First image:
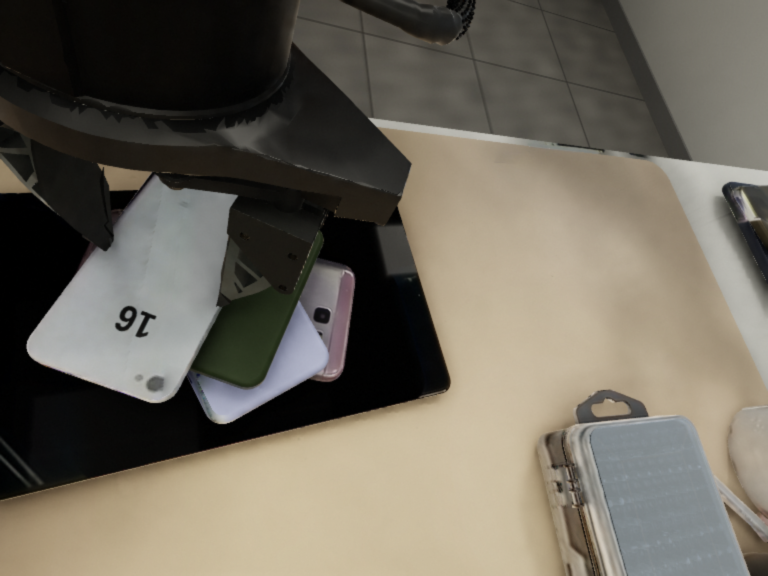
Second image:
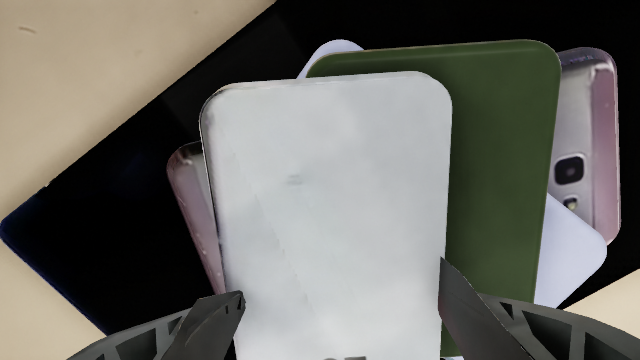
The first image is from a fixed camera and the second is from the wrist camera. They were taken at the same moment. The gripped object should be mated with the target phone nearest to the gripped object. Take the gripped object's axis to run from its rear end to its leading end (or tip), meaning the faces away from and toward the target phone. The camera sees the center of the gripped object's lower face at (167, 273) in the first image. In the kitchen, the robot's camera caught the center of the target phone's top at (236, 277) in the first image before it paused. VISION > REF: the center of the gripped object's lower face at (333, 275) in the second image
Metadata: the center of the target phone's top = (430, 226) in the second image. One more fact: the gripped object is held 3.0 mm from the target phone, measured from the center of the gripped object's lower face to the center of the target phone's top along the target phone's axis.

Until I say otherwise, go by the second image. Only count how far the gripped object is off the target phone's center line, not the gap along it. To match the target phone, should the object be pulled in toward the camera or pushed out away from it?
Pulled in
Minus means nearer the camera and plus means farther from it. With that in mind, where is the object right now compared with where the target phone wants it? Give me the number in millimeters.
+5.6 mm
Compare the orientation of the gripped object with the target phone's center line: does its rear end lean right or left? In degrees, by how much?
0 degrees
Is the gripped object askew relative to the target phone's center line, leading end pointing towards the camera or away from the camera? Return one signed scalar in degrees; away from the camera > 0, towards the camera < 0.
-1
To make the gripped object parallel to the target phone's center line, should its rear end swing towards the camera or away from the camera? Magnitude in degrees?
Towards, 1 degree
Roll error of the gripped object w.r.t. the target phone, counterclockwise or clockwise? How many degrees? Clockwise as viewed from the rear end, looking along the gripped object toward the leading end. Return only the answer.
0 degrees
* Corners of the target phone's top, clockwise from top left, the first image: (217, 182), (327, 230), (258, 390), (117, 339)
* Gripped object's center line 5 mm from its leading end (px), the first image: (166, 268)
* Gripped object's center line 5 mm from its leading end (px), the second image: (334, 285)
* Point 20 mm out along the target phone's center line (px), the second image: (450, 263)
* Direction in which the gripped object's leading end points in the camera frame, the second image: [-0.02, -0.37, 0.93]
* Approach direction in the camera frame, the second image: [-0.01, -0.35, 0.94]
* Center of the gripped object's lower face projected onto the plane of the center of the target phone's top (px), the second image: (333, 269)
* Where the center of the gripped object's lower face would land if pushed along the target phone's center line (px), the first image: (168, 275)
